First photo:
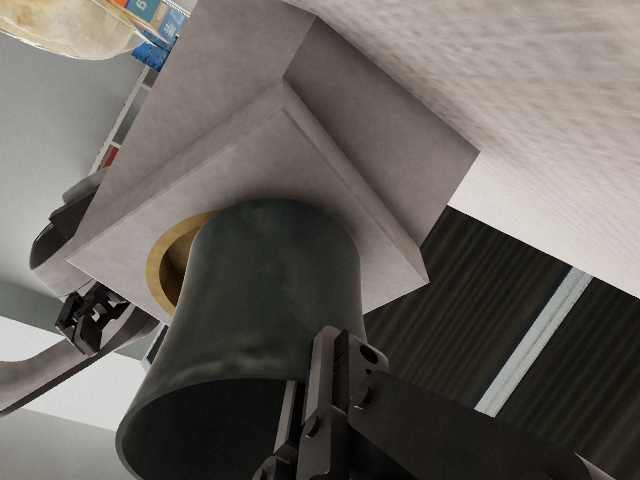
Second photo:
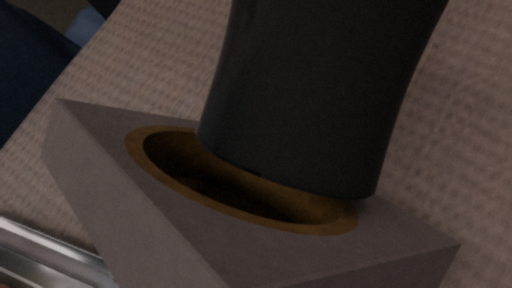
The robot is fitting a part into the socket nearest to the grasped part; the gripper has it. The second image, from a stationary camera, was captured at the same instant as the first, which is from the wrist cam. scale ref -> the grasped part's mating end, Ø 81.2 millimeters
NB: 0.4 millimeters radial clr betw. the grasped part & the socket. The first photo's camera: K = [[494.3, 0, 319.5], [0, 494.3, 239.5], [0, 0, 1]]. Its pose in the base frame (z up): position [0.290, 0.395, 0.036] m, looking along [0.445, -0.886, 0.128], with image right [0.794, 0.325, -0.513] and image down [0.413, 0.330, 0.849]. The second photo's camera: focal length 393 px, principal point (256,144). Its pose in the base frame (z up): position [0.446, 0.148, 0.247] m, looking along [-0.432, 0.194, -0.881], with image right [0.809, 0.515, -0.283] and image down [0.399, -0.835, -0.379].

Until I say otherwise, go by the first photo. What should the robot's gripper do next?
Tilt the part's rear end 2° to the right and 2° further from the camera, pivoting on its leading end. Move the part 16 mm to the left and 17 mm further from the camera. Then push it straight in.

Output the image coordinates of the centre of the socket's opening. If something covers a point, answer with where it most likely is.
(242,281)

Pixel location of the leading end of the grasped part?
(275,264)

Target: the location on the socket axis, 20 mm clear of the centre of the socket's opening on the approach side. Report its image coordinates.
(240,312)

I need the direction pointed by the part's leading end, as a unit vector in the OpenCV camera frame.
[-0.03, -0.64, 0.77]

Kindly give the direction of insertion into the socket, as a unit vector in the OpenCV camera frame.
[-0.06, -0.67, 0.74]

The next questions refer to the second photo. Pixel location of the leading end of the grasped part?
(283,162)

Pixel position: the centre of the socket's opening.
(245,170)

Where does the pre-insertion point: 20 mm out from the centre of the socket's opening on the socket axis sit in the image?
(262,123)

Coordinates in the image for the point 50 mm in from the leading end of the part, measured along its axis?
(320,51)

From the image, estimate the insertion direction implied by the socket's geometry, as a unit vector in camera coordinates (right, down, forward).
[-0.34, 0.92, 0.22]

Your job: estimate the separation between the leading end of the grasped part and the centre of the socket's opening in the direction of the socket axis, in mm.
4 mm

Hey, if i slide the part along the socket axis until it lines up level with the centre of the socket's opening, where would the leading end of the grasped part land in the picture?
(280,170)

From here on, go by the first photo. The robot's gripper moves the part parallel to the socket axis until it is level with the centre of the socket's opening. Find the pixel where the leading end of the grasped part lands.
(275,258)

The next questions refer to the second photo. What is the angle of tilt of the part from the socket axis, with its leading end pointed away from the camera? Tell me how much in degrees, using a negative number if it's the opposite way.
-2

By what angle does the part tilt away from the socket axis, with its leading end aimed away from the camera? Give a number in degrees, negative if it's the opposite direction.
-2
